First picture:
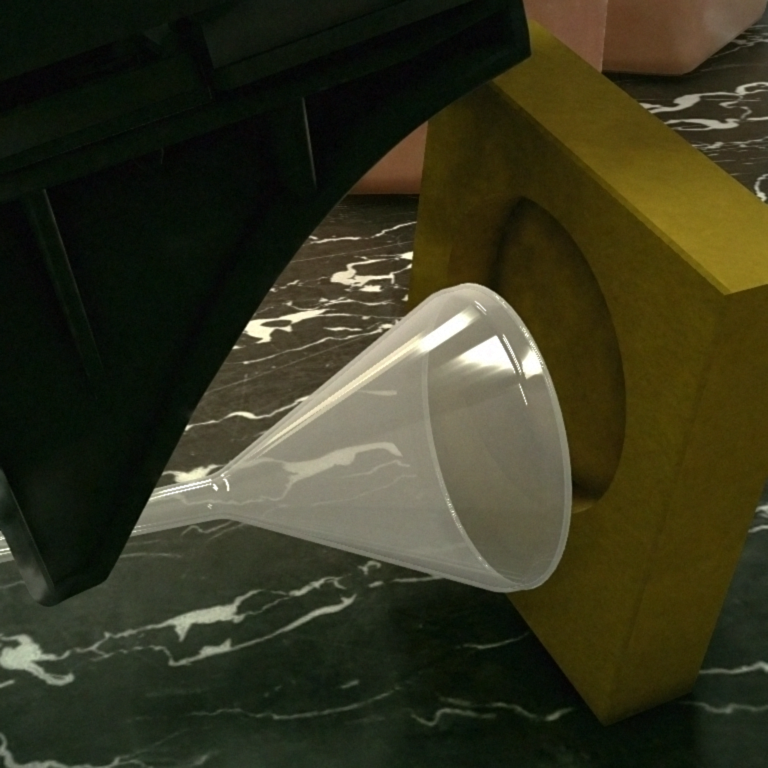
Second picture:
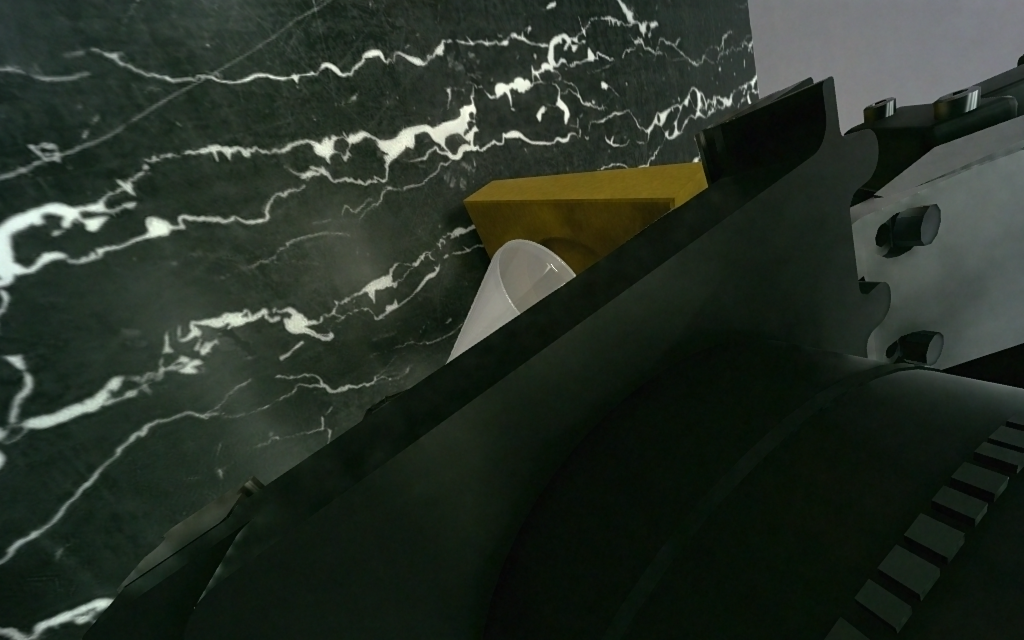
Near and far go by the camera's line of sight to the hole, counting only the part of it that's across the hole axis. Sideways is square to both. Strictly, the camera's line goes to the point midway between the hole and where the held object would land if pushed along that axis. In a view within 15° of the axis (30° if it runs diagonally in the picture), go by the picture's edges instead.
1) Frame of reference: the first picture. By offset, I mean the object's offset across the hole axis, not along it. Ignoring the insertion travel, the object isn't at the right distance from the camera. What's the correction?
Bring it closer to the camera.
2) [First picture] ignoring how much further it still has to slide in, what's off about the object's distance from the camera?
it's too far
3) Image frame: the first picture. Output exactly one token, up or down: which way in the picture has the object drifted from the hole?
down
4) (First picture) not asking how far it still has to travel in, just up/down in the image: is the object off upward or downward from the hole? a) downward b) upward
a
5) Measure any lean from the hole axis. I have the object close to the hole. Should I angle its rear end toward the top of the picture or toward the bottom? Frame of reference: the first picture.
Bottom
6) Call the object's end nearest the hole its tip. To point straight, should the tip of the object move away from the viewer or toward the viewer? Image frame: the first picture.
away
